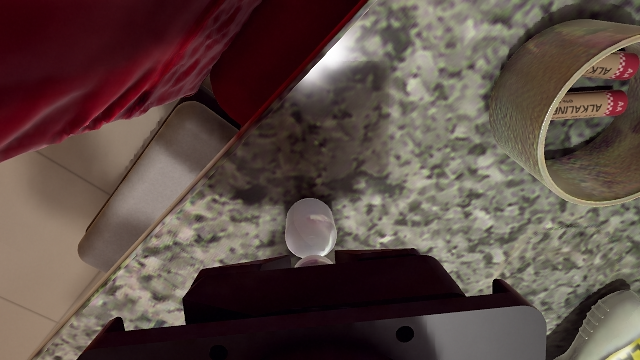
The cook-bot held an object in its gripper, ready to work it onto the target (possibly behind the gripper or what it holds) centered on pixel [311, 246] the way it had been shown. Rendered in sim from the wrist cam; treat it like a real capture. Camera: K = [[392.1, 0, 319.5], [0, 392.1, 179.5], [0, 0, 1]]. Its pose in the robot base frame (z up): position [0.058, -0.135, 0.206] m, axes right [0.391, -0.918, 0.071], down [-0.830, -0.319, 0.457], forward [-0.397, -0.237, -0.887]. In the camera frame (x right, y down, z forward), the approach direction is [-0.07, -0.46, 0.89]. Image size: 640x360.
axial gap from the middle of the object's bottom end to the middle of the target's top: 25.5 mm
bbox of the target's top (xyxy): [296, 233, 327, 258]
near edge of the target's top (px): (310, 233)

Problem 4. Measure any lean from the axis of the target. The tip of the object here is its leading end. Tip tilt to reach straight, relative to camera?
29° toward the camera.
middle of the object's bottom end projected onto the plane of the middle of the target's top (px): (312, 246)

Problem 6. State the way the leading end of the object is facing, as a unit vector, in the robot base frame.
[-0.43, -0.22, -0.88]

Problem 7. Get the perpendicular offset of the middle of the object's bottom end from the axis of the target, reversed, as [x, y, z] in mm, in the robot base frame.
[-0.2, 0.0, 0.0]
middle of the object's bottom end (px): (314, 277)
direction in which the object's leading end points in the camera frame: [-0.02, 0.03, 1.00]
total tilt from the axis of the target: 29°
